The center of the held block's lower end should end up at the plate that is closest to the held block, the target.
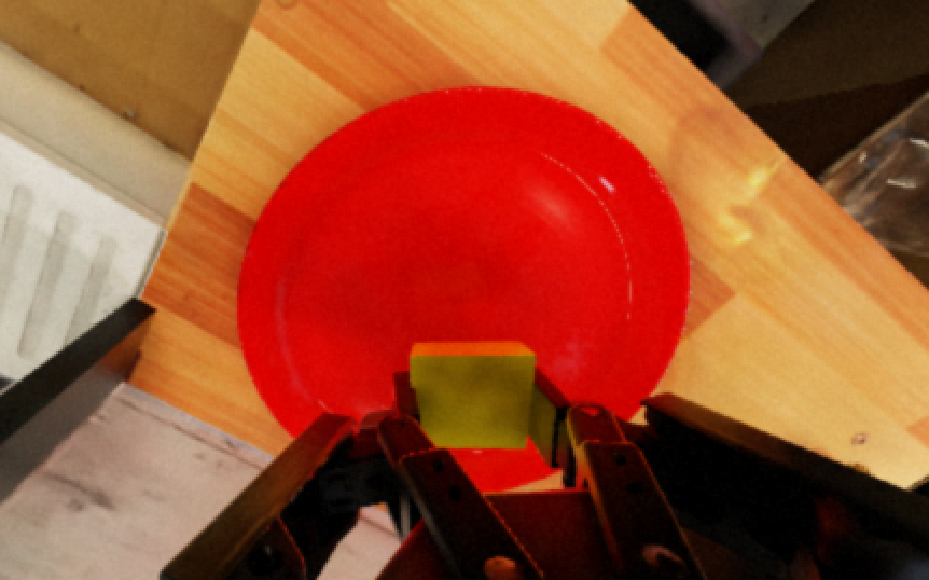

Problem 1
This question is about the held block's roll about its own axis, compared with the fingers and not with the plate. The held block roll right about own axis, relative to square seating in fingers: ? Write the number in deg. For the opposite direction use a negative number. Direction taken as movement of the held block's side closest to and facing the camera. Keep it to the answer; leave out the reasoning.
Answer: -1
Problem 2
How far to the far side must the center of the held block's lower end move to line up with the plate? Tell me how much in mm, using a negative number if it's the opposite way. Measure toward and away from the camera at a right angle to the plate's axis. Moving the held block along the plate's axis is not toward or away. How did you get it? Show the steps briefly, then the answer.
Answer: Leading end at (465, 383), plate at (456, 340)
Gap along the axis ≈ 12.0 mm
Pushed straight in, it lands at (461, 368)
Its miss has a component of 28.8 px to the far side
Scale that way ≈ 2.05 px/mm
Offset = 28.8 / 2.05 = 14.0 mm
Answer: -14.0
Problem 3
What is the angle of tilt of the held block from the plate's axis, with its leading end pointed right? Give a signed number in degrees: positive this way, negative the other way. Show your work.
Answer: Leading end at (465, 383)
20 mm back along its center line: (468, 414)
If it were straight, that would be at (473, 413)
The difference has a component of 5.2 px left
At about 2.77 px/mm, that's 5.2 / 2.77 = 1.9 mm
Its rear end leans asin(1.9 / 20) = 5° that way, so its leading end points right
Answer: 5
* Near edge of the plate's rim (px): (392, 108)
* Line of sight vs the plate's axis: 28 deg
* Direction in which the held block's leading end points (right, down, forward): [0.12, -0.47, 0.87]
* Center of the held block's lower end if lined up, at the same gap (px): (460, 354)
